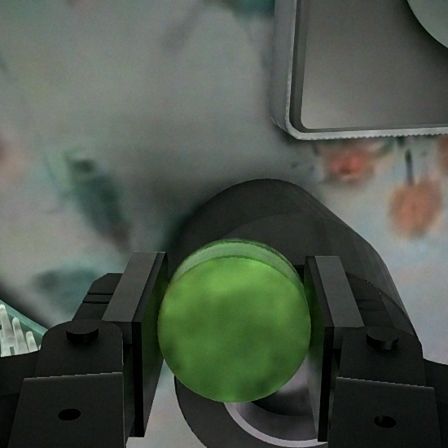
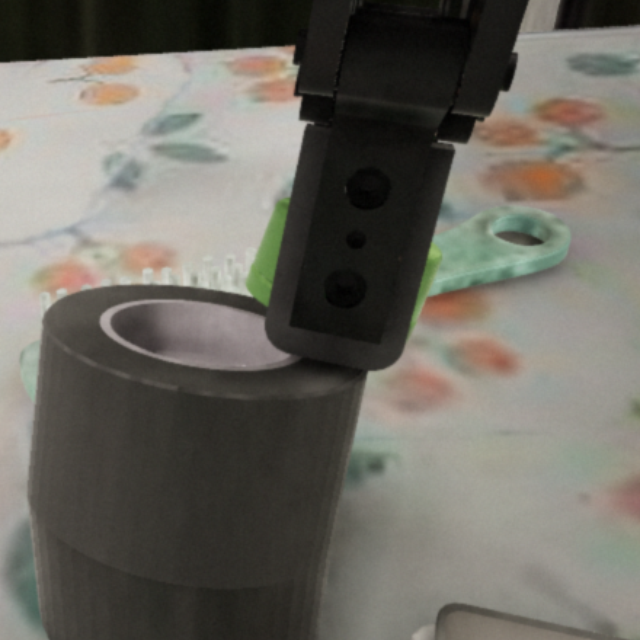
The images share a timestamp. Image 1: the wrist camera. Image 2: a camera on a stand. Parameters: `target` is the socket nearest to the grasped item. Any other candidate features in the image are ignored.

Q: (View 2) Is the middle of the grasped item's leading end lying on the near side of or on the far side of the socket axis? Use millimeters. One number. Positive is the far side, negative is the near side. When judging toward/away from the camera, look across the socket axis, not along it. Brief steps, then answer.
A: View 2: leading end at (325, 308), socket at (201, 331)
View 1: leading end at (235, 307), socket at (298, 380)
Let g be the gap along the axis, d the offset away from view 2's camera, and s the offset to the right in view 2
s ≈ 20.7 mm
In view 2 it looks 7.5 mm out along the axis: 0.95 g + 0.32 d - 0.02 s = 7.5
In view 1 it looks -11.6 mm across the axis (right is positive): -1.0 d + 0.09 s = -11.6
Solving: g = 3.8 mm, d = 13.5 mm
Answer: 13.5

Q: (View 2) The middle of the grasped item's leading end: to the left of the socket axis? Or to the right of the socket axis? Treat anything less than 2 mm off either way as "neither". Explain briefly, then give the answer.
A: Leading end at (325, 308), socket at (201, 331)
Gap along the axis ≈ 3.8 mm
Pushed straight in, it lands at (321, 328)
Its miss has a component of 118.3 px right
Scale that way ≈ 5.7 px/mm
Offset = 118.3 / 5.7 = 20.8 mm
Answer: Right

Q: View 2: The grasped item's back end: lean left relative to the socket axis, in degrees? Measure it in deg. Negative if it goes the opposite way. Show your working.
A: Leading end at (325, 308)
10 mm back along its center line: (345, 259)
If it were straight, that would be at (335, 256)
The difference has a component of 10.4 px right
At about 5.85 px/mm, that's 10.4 / 5.85 = 1.8 mm
Its back end leans asin(1.8 / 10) = 10° that way, so its leading end points left
Answer: -10
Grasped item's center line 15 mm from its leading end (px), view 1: (234, 329)
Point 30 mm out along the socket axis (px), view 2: (225, 166)
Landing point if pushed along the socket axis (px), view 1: (236, 300)
